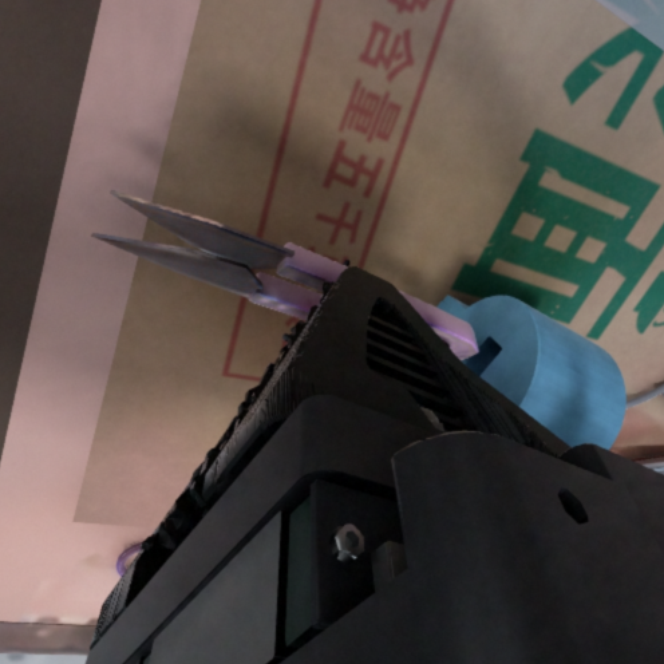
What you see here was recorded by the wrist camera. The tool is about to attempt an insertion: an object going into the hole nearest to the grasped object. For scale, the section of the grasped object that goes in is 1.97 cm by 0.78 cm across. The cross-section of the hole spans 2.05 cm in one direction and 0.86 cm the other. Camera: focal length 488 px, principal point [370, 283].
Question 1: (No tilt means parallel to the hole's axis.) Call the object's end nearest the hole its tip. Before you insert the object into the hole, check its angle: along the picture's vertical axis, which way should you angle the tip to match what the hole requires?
Down

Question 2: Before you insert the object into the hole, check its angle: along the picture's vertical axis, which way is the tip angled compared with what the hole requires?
Up

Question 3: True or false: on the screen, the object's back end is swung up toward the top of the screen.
False

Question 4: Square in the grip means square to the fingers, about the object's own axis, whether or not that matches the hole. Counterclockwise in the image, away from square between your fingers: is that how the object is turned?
No

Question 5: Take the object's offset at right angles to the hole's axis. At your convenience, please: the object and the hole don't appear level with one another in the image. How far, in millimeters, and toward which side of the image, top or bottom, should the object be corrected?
Toward the bottom, 3 mm

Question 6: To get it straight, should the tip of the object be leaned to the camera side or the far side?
Lean it 5° to the camera side.

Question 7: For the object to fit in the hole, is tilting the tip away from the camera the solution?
No

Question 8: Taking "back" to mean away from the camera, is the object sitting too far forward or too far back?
too far back

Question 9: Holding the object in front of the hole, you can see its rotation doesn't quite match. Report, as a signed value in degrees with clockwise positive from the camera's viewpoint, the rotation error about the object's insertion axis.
+29 degrees

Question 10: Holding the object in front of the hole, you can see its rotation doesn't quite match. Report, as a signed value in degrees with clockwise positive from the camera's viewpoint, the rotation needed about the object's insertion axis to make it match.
-29 degrees

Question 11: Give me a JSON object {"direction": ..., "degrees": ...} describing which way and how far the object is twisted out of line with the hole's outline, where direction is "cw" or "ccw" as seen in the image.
{"direction": "cw", "degrees": 29}
